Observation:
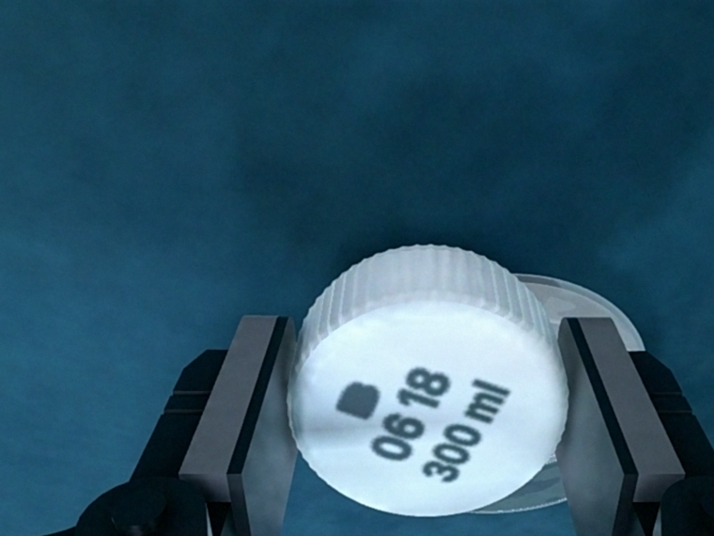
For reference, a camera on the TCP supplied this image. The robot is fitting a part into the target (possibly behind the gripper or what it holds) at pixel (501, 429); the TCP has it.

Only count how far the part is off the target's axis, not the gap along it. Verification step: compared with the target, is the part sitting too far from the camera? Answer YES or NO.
NO

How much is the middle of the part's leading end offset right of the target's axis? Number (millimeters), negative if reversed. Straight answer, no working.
-12.1

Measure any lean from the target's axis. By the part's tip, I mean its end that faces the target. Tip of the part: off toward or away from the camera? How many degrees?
Away, 12°

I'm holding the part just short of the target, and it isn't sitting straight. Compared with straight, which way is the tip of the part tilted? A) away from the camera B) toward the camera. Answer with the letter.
A

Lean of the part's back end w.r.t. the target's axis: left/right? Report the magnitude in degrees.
Right, 1°

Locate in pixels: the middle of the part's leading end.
(426, 353)

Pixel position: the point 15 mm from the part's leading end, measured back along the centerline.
(427, 411)

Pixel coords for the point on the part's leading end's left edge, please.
(306, 363)

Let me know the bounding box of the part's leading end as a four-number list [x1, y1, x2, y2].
[305, 243, 547, 445]

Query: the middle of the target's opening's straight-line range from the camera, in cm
14.6 cm

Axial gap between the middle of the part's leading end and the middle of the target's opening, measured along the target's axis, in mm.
6.2 mm

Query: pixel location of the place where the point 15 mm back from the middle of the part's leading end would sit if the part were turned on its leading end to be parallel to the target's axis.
(428, 426)

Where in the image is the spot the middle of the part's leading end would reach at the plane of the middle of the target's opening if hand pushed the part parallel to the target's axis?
(425, 327)

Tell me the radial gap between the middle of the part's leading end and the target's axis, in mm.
31.5 mm
